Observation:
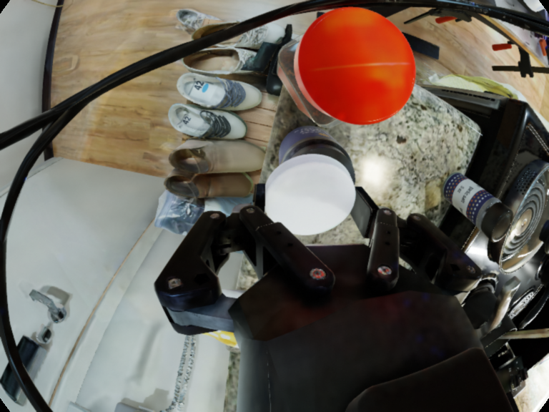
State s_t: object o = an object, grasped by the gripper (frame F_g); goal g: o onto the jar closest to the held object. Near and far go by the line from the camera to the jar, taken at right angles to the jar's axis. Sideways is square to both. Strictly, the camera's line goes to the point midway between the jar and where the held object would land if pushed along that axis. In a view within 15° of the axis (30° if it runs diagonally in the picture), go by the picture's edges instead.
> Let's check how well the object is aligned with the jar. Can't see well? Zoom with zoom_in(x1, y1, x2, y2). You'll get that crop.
zoom_in(210, 120, 400, 310)
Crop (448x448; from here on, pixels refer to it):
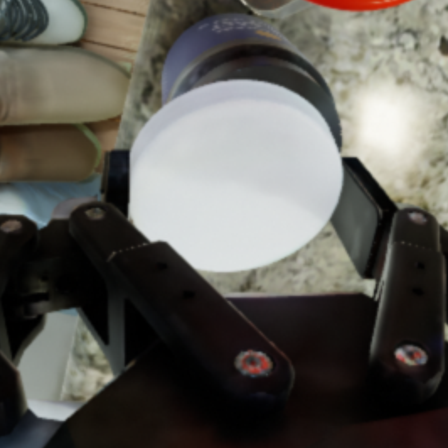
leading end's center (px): (232,174)
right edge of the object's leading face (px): (333,140)
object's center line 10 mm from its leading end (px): (237,195)
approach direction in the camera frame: [-0.01, -0.49, 0.87]
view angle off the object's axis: 39°
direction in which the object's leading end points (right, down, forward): [-0.01, -0.66, 0.75]
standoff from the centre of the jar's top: 14 mm
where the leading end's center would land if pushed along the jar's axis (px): (226,155)
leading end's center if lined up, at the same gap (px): (269,168)
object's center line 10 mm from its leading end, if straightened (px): (237,189)
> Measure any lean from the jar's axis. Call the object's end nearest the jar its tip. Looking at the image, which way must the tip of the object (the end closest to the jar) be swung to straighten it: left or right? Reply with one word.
left
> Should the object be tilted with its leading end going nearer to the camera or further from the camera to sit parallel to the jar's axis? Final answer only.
further
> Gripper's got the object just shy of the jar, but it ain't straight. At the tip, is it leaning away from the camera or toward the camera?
Toward
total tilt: 12°
